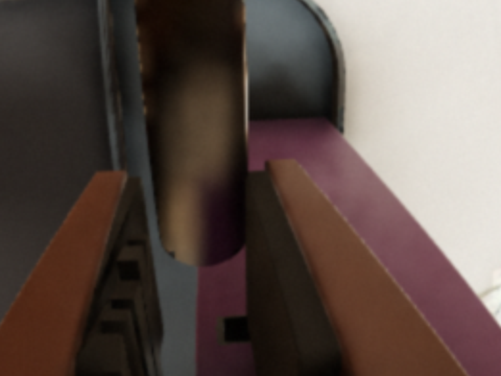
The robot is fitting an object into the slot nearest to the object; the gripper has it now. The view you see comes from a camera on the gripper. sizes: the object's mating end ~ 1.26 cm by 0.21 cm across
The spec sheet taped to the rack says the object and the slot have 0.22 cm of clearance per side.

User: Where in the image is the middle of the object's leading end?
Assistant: (205, 261)

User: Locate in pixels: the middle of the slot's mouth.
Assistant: (274, 326)

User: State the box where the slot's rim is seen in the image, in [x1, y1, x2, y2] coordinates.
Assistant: [222, 310, 328, 342]

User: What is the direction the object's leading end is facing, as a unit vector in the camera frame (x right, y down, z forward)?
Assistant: [0.04, 0.82, 0.56]

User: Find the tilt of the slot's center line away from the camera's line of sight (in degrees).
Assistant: 50 degrees

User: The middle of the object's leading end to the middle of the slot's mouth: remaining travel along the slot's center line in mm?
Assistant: 14 mm

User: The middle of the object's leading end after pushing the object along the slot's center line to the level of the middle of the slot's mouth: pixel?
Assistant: (210, 330)

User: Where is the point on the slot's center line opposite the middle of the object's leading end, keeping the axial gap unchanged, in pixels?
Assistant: (276, 256)

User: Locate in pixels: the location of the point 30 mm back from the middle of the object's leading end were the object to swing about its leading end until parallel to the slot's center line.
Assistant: (190, 59)

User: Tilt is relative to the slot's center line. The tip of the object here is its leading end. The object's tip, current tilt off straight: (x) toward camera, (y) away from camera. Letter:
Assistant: y

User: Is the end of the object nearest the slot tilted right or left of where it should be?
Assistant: left

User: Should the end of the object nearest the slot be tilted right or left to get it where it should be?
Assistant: right

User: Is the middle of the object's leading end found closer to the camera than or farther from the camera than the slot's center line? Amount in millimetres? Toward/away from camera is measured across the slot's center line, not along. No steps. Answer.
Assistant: Closer, 1 mm

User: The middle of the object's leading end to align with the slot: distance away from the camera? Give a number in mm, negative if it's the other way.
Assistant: 1
